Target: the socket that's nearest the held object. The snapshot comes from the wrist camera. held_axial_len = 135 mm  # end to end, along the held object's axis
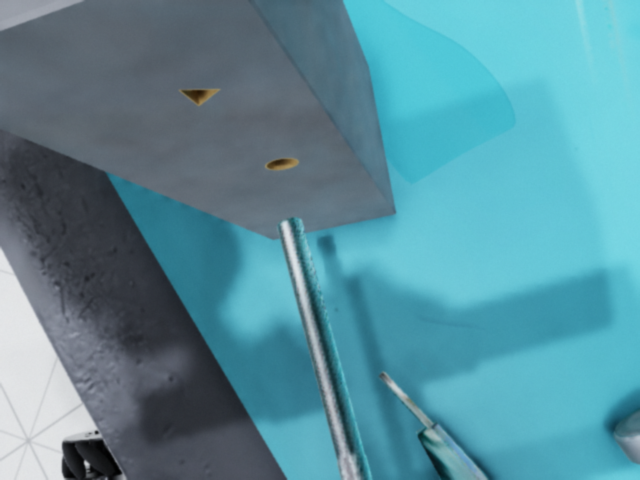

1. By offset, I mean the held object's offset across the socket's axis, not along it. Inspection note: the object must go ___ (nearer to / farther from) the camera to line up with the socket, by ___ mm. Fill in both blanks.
Nearer to, 3.4 mm
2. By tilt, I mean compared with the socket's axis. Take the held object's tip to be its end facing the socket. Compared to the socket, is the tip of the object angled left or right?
Left.
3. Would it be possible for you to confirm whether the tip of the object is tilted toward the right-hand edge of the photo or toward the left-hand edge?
It is tilted toward the left-hand edge.
